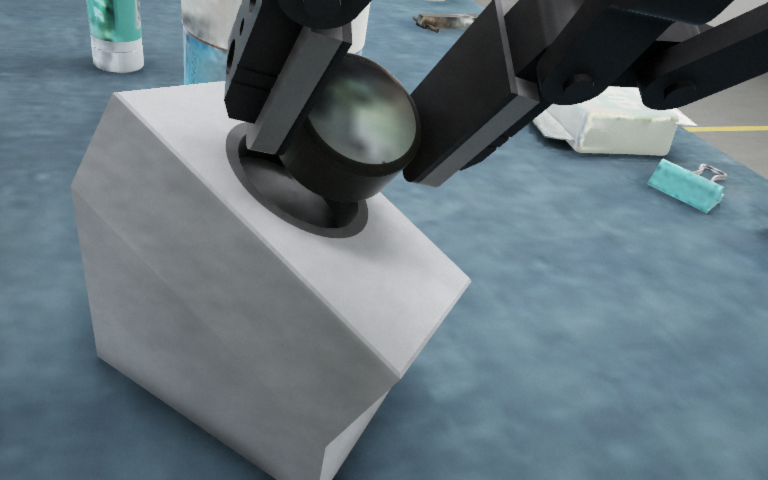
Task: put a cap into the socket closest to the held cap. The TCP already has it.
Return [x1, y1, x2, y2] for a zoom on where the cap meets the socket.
[190, 30, 450, 290]
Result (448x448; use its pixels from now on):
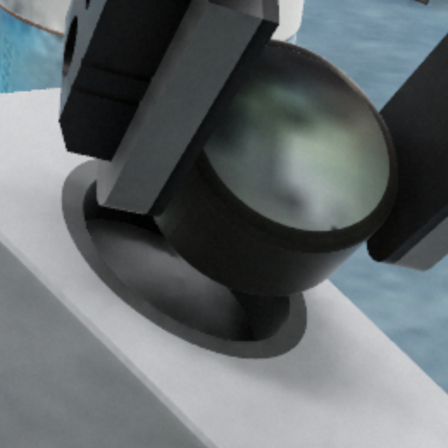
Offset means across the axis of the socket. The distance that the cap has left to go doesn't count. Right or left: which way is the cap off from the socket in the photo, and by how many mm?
Right, 2 mm
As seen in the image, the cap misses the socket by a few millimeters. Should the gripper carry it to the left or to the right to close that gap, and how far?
To the left, 2 mm
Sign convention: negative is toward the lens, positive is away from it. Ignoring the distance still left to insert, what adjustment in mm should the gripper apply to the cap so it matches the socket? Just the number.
-6
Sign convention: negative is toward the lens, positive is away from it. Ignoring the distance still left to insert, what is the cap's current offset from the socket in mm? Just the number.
6
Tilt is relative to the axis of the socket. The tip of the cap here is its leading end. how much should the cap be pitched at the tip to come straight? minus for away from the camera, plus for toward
+25.8°
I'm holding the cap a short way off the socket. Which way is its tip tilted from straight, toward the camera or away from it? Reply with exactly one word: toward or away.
away
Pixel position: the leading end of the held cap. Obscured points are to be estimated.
(250, 196)
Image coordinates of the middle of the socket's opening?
(191, 254)
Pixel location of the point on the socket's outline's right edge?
(287, 323)
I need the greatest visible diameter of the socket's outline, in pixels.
239 px
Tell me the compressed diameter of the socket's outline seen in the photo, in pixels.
118 px
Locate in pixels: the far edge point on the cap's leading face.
(300, 129)
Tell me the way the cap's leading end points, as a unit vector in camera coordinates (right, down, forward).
[-0.48, 0.35, 0.81]
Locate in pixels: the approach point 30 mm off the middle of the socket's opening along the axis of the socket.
(323, 71)
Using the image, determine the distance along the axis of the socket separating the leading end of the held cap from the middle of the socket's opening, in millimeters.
9 mm
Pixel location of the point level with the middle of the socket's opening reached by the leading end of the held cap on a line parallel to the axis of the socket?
(215, 244)
